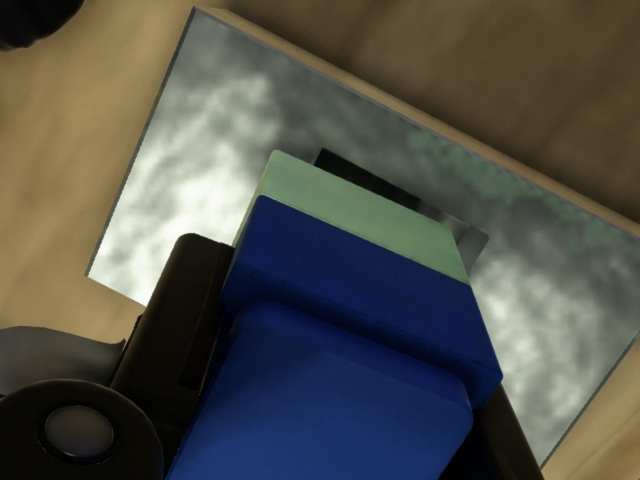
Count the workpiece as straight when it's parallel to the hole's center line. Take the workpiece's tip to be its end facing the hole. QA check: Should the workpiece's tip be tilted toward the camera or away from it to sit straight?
The tip should be tilted 6° away from the camera.
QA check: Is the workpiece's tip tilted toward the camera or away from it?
The tip is tilted 6° toward the camera.
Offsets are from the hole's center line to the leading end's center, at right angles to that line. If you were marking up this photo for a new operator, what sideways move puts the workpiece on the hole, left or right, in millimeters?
Right, 6.2 mm
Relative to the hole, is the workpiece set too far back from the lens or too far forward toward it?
Too far forward toward the lens, 1.2 mm.
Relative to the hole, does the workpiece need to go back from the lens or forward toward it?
Back from the lens, 1.2 mm.
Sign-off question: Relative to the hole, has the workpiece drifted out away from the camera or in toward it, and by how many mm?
In toward the camera, 1.2 mm
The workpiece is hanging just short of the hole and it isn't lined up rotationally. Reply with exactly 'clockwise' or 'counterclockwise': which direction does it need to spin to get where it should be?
clockwise
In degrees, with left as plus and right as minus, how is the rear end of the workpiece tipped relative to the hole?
-7°
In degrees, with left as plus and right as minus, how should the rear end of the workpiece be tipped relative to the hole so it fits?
+7°
